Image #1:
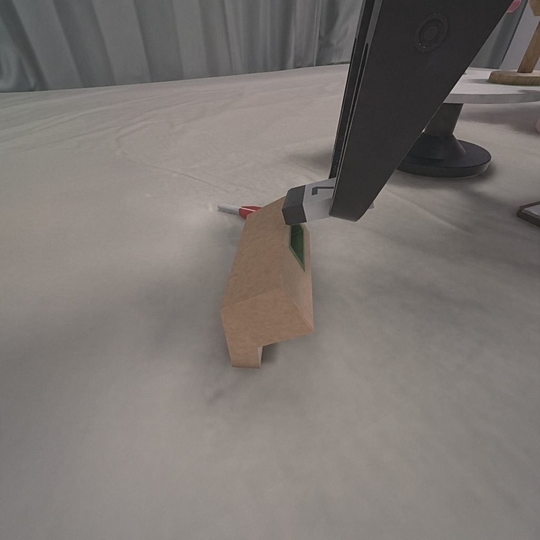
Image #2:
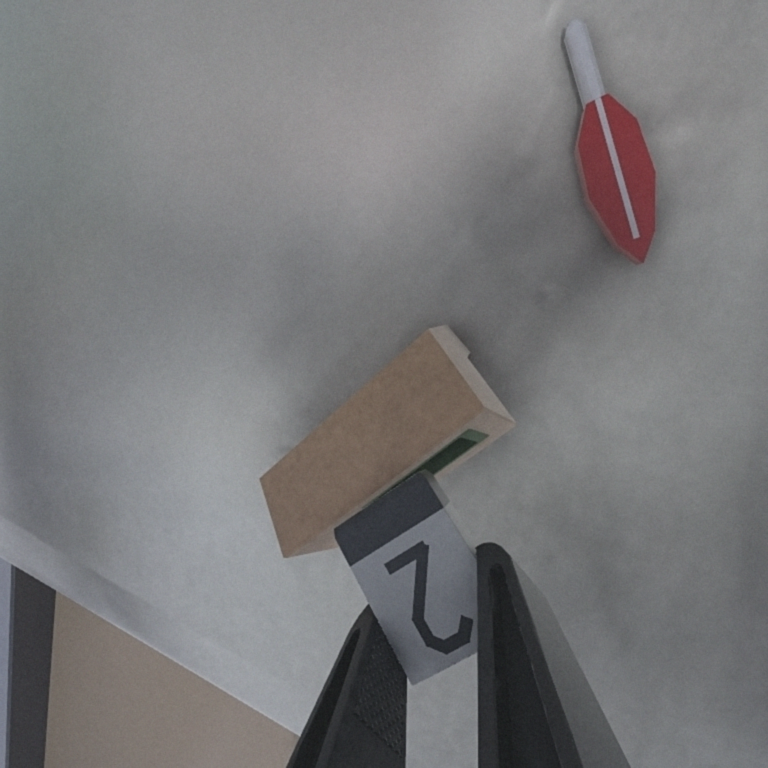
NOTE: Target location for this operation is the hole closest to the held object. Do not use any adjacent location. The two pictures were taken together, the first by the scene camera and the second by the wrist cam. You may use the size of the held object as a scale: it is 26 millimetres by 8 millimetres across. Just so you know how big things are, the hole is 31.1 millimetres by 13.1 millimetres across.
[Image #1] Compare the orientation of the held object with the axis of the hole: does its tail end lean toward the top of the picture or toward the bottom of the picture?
down
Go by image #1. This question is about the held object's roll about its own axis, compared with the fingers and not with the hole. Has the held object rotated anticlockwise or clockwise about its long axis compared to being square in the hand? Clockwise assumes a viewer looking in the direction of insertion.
clockwise
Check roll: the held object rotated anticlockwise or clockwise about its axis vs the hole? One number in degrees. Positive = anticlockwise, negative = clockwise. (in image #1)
-8
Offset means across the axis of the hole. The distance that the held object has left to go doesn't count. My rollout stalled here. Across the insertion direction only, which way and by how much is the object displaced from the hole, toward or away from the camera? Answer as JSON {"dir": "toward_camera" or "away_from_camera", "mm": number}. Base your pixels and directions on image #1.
{"dir": "toward_camera", "mm": 14}
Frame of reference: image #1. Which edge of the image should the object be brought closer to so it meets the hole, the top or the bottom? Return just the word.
bottom
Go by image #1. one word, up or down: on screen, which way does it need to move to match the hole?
down
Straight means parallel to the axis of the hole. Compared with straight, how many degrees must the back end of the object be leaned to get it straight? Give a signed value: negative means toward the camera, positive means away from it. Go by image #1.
-4°
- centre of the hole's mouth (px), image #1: (297, 236)
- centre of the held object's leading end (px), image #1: (286, 206)
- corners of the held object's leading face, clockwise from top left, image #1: (287, 189), (291, 204), (285, 226), (280, 209)
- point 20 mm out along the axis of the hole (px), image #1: (335, 220)
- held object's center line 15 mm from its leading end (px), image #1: (320, 199)
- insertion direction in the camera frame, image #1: [-0.86, 0.34, 0.39]
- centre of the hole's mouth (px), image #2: (425, 471)
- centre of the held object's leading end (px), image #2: (379, 498)
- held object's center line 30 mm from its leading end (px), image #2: (453, 625)
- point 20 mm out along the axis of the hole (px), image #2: (464, 541)
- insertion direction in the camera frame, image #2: [-0.43, -0.75, 0.50]
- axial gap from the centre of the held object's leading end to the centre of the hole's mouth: 5 mm
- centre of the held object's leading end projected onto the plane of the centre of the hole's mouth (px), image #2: (371, 481)
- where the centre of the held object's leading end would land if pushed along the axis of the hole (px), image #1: (277, 211)
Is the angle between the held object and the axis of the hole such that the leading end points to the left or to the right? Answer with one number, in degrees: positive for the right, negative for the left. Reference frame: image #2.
-4
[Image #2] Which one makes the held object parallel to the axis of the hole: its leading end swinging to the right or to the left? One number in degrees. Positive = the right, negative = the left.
4
